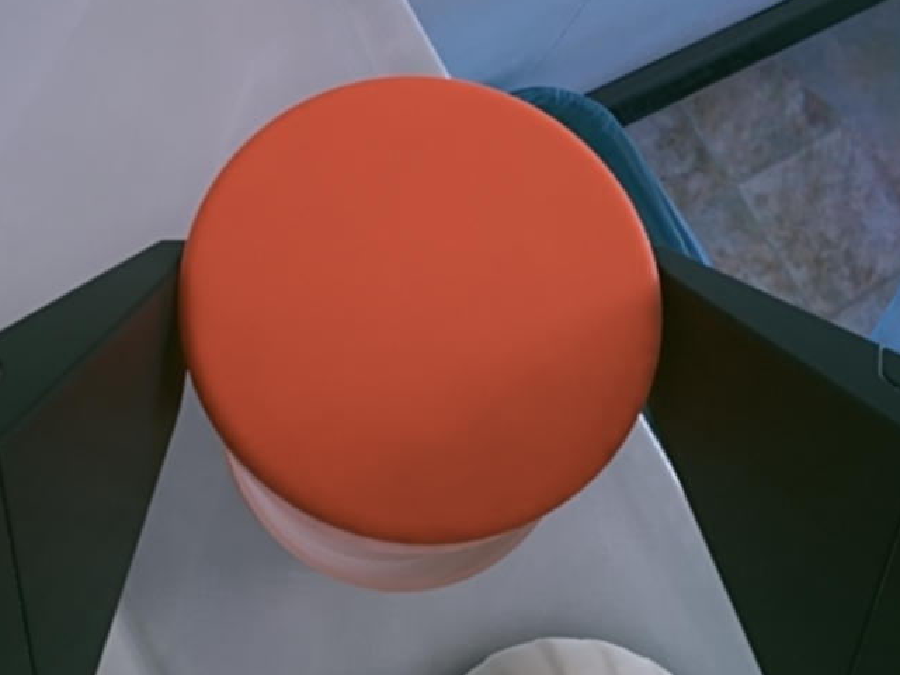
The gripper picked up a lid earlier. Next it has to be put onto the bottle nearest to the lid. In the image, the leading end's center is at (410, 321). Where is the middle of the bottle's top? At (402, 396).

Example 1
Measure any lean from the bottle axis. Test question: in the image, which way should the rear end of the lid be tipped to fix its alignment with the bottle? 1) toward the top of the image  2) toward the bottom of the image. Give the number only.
2
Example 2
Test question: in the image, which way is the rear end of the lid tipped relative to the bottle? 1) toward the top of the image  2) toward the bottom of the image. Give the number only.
1
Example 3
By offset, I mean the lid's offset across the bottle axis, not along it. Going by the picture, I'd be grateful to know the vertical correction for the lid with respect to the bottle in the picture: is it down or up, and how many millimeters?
Down, 10 mm
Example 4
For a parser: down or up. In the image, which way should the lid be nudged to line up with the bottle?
down
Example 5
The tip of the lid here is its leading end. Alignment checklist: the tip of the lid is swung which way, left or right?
right
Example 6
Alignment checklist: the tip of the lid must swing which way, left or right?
left
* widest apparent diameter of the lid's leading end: 430 px
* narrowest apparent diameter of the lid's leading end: 416 px
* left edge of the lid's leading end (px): (196, 322)
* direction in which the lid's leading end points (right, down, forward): [-0.04, 0.44, 0.90]
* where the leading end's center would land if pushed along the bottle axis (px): (404, 325)
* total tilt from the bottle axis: 11°
